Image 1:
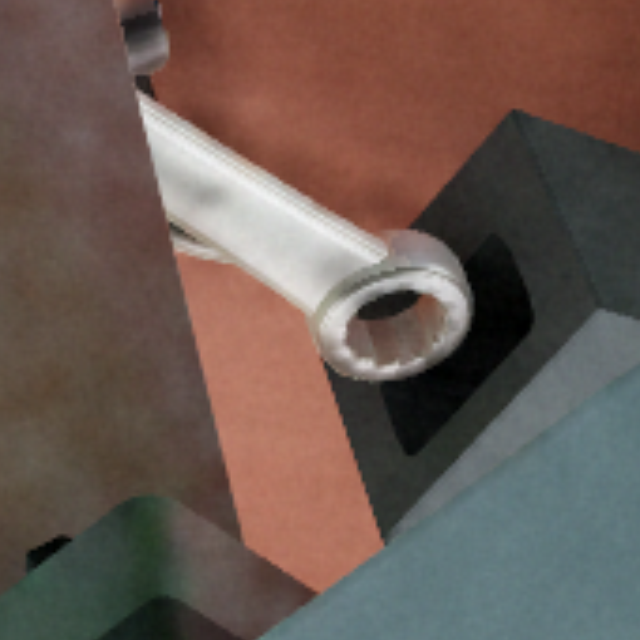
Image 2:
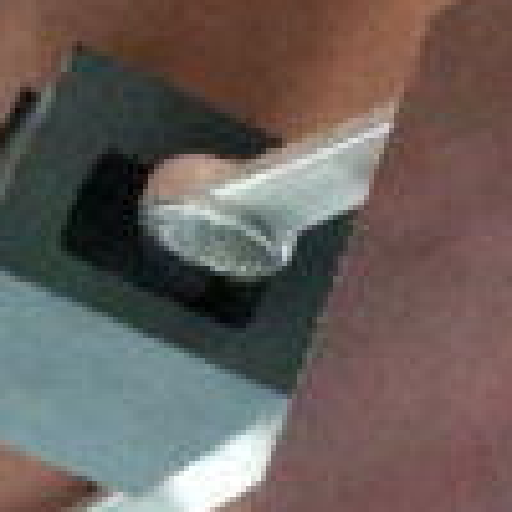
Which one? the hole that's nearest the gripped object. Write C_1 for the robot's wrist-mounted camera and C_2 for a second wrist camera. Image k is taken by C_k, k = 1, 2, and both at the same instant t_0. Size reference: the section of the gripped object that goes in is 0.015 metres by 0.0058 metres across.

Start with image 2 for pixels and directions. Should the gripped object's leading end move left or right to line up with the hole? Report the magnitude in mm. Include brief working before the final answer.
Leading end at (180, 234), hole at (174, 239)
Gap along the axis ≈ 1.5 mm
Pushed straight in, it lands at (176, 238)
Its miss has a component of 1.9 px right
Scale that way ≈ 10.06 px/mm
Offset = 1.9 / 10.06 = 0.2 mm
So: Left, 0.2 mm

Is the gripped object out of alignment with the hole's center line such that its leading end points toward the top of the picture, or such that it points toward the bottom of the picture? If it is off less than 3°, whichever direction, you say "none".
none

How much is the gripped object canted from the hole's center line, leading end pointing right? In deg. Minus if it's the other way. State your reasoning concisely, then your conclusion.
Leading end at (180, 234)
30 mm back along its center line: (353, 162)
If it were straight, that would be at (282, 136)
The difference has a component of 75.9 px right
At about 11.16 px/mm, that's 75.9 / 11.16 = 6.8 mm
Its tail end leans asin(6.8 / 30) = 13° that way, so its leading end points left
So: -13
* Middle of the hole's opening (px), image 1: (453, 345)
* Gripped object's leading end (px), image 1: (441, 338)
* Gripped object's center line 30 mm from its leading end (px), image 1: (220, 199)
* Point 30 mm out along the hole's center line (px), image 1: (187, 264)
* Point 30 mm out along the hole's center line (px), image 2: (274, 142)
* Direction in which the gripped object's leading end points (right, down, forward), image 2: [-0.66, 0.31, 0.68]
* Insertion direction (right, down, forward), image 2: [-0.47, 0.40, 0.79]
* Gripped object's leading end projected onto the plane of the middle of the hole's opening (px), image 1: (453, 342)
